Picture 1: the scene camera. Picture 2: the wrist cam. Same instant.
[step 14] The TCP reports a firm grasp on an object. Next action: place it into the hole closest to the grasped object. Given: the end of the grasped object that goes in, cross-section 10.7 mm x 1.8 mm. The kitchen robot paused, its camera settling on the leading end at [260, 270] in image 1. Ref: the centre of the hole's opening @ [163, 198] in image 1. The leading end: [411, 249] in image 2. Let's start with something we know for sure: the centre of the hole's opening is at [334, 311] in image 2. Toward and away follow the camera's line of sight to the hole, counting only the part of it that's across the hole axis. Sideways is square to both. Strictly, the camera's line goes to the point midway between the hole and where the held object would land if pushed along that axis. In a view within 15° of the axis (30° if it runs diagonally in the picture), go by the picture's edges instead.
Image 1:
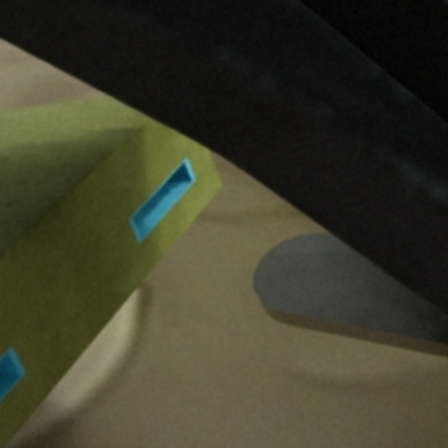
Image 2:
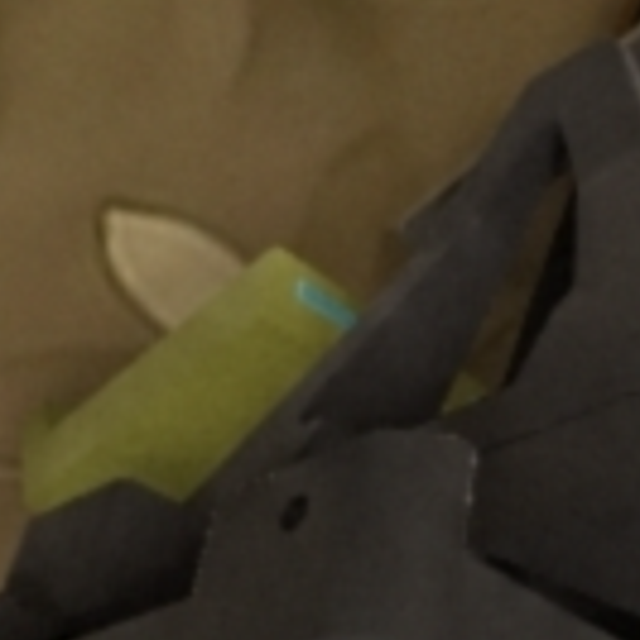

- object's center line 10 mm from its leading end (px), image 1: [354, 285]
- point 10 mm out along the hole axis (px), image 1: [242, 195]
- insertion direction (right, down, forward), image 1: [-0.76, 0.10, 0.64]
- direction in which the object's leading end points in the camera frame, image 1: [-0.77, -0.03, 0.64]
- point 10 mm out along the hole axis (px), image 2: [383, 273]
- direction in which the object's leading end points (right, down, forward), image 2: [-0.76, 0.57, 0.32]
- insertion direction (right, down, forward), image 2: [-0.73, 0.53, 0.43]
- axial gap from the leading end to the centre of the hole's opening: 11 mm
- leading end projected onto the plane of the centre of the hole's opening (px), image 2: [357, 290]
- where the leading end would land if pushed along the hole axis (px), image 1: [170, 268]
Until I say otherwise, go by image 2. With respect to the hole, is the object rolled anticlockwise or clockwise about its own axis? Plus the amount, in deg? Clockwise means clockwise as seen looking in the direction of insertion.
9° anticlockwise
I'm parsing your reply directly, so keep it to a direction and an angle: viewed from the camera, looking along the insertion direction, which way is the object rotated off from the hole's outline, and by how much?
counterclockwise 9°
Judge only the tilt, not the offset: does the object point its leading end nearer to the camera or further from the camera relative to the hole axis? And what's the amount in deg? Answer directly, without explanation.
7° nearer
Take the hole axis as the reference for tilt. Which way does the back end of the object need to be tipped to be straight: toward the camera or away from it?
The back end needs to be tipped toward the camera.
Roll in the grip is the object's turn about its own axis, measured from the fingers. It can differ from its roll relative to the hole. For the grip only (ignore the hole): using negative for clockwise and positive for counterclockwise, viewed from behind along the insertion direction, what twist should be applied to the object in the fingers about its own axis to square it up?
-5°
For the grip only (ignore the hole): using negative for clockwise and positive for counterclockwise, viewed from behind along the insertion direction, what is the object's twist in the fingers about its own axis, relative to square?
5°
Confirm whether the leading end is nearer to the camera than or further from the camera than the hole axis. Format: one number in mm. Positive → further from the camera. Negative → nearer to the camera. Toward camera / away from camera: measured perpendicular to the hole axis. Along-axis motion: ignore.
8
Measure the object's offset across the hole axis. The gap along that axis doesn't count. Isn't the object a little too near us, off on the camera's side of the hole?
No
